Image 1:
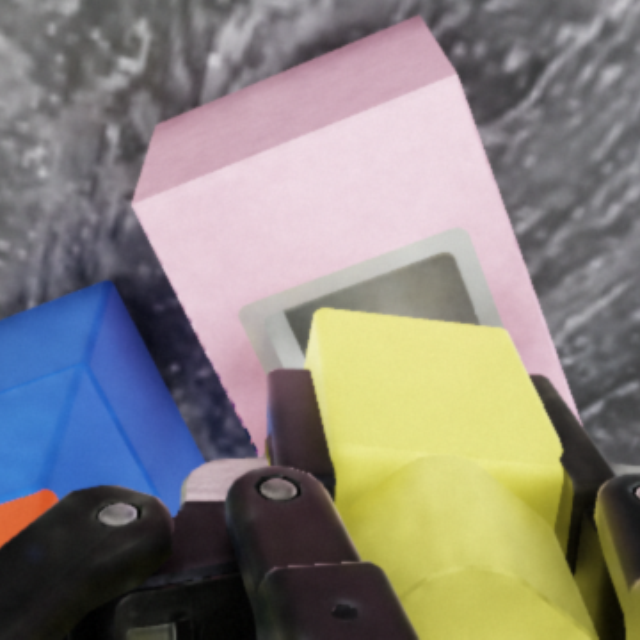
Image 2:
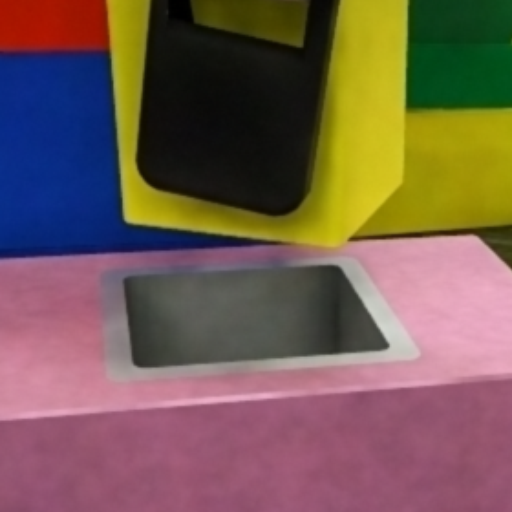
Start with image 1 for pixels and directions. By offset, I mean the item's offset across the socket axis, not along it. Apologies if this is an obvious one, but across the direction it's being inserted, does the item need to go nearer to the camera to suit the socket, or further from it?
further
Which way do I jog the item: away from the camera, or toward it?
away
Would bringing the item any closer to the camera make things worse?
Yes
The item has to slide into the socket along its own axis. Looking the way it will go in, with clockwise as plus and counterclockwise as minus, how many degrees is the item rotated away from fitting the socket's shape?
+31°
